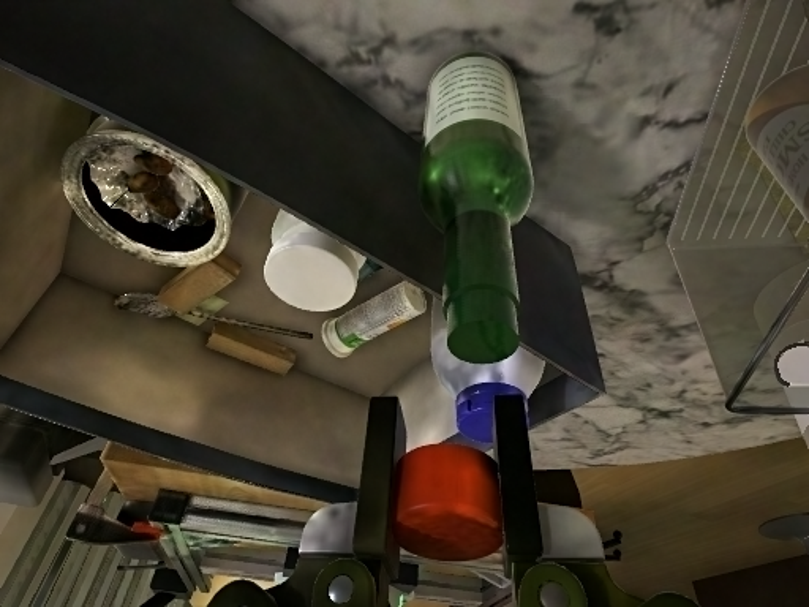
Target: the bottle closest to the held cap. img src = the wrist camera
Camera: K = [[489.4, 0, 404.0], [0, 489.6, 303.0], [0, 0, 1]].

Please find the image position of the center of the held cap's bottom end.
(447, 474)
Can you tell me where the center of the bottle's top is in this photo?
(482, 343)
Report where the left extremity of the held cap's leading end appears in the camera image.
(394, 473)
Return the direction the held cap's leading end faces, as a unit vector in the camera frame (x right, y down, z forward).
[0.08, -0.64, 0.77]
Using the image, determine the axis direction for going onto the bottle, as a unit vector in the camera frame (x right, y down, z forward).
[0.07, -0.74, 0.67]
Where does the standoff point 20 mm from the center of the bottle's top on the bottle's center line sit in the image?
(485, 398)
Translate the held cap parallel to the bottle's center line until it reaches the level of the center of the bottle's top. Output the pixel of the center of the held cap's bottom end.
(449, 325)
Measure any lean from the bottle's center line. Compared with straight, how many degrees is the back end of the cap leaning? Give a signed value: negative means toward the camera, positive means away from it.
-8°
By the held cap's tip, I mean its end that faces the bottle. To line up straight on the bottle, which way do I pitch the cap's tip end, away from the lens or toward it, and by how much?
Toward the lens, 8°
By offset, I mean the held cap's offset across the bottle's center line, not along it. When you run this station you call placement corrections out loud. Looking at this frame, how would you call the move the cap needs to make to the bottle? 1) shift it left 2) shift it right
2
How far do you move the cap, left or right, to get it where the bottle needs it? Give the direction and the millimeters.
10.2 mm right
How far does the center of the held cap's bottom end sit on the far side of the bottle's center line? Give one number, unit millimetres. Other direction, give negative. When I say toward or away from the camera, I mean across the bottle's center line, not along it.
-9.3
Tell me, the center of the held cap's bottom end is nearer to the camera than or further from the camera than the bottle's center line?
nearer
